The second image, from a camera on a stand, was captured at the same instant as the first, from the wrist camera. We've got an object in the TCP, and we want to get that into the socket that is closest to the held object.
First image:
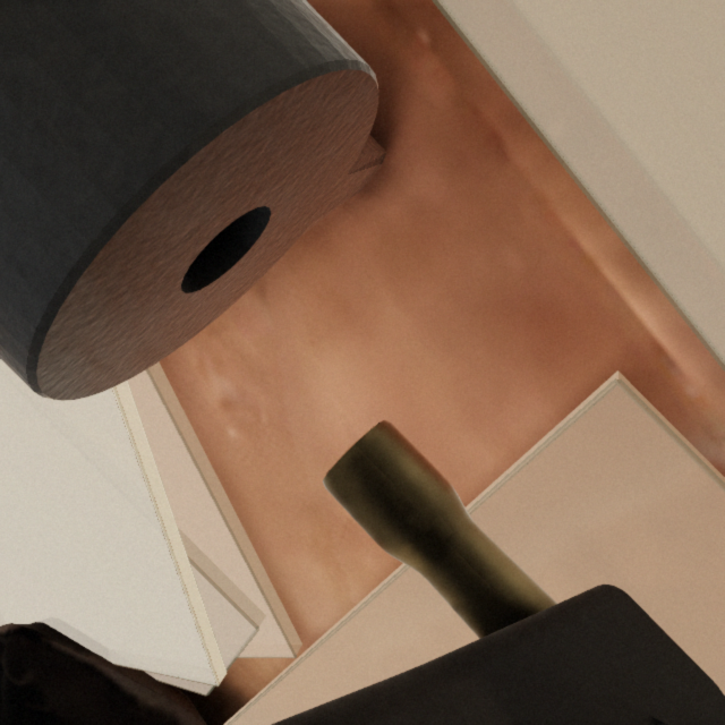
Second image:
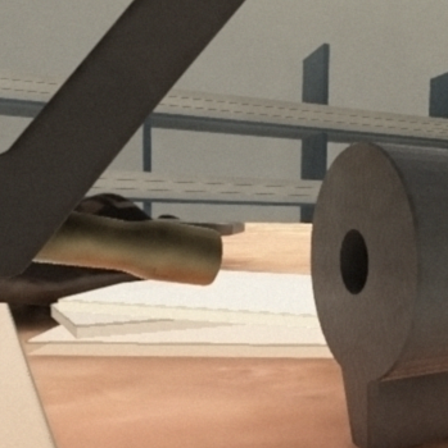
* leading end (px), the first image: [352, 449]
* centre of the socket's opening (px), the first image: [227, 250]
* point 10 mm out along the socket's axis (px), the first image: [295, 320]
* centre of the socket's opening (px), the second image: [353, 262]
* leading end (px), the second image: [213, 258]
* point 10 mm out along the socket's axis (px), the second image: [302, 263]
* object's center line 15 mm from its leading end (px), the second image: [119, 245]
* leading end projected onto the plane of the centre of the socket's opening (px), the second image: [339, 255]
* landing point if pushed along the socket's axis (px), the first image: [196, 291]

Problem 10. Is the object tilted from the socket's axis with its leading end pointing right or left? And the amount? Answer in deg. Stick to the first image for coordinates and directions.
0°

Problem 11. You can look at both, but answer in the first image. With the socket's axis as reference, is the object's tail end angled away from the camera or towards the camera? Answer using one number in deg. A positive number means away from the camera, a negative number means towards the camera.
-13

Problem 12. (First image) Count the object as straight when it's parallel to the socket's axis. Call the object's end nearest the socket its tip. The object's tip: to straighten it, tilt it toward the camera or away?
Toward, by 13°.

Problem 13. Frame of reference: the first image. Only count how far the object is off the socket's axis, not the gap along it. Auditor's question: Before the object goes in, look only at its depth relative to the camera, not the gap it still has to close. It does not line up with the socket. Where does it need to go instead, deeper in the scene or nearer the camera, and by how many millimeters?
Nearer the camera, 3.3 mm

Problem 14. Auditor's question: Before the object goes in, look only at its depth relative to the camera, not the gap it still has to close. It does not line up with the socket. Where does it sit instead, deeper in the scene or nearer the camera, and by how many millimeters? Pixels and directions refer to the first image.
Deeper in the scene, 3.3 mm

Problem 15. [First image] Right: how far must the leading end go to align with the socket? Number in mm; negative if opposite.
5.3

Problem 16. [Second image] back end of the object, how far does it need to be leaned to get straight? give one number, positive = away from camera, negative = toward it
+9°

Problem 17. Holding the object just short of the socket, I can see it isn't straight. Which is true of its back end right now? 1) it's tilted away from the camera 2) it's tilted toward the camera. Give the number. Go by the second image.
2
